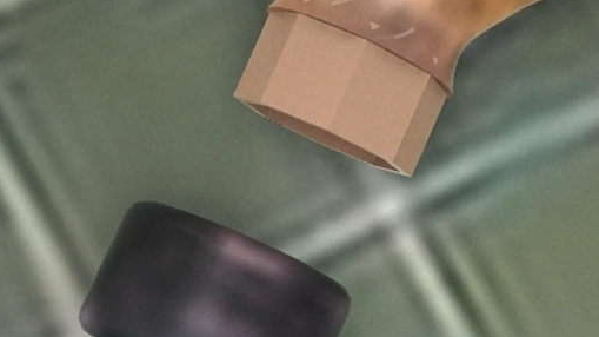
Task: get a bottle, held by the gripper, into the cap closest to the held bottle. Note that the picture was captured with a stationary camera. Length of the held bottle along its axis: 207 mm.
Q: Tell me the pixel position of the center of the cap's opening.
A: [244, 246]
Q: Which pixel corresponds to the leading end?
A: [322, 137]
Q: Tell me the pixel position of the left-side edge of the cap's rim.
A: [145, 202]
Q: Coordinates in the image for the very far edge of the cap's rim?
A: [242, 254]
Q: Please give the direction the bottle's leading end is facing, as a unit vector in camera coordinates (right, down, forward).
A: [-0.41, 0.91, -0.02]
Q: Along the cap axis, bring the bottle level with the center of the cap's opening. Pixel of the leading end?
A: [267, 260]
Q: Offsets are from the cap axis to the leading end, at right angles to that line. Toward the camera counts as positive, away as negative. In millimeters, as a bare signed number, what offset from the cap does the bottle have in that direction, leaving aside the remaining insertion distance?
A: -4.7
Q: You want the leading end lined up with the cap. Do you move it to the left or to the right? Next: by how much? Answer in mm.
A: 3.3 mm left
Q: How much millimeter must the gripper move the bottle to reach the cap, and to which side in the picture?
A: 3.3 mm to the left
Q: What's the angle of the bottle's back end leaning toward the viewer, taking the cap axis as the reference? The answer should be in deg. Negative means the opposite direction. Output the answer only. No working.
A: 5.4
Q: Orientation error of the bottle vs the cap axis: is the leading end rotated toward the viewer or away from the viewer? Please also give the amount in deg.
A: 5.4° away
